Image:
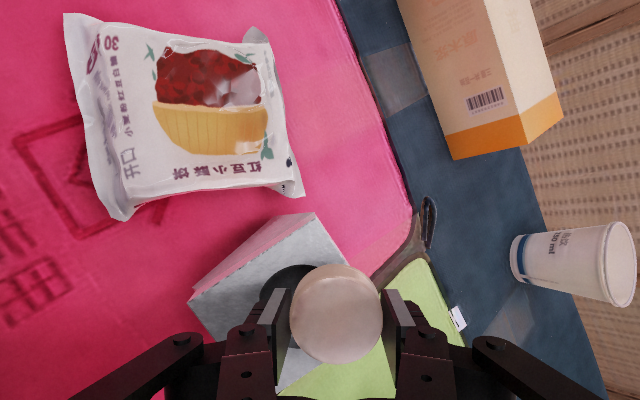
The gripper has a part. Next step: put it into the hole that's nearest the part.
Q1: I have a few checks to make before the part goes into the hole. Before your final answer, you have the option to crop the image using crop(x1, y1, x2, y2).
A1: crop(200, 120, 480, 400)
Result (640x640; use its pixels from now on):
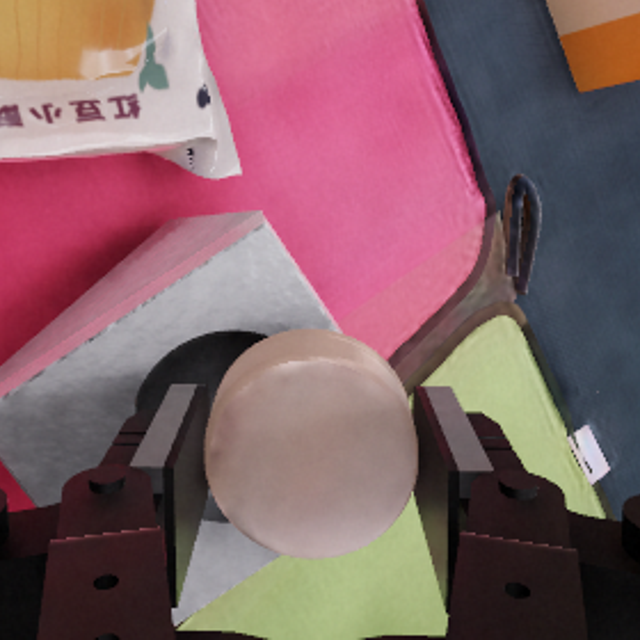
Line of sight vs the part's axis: 24°
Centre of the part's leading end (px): (311, 424)
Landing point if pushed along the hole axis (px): (308, 414)
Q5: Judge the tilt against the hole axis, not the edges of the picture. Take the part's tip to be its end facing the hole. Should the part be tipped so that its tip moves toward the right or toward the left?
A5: Its tip should move toward the left.
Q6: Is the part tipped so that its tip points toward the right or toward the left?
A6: Its tip points toward the right.
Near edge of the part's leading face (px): (296, 328)
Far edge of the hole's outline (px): (247, 521)
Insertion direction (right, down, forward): [-0.07, -0.11, 0.99]
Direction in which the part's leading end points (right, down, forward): [0.06, -0.11, 0.99]
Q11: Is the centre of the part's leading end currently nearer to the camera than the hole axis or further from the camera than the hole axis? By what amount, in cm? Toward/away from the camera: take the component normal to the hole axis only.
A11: 0.01 cm nearer
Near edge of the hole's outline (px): (216, 331)
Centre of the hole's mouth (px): (231, 427)
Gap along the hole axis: 0.53 cm
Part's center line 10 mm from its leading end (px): (310, 446)
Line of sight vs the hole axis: 23°
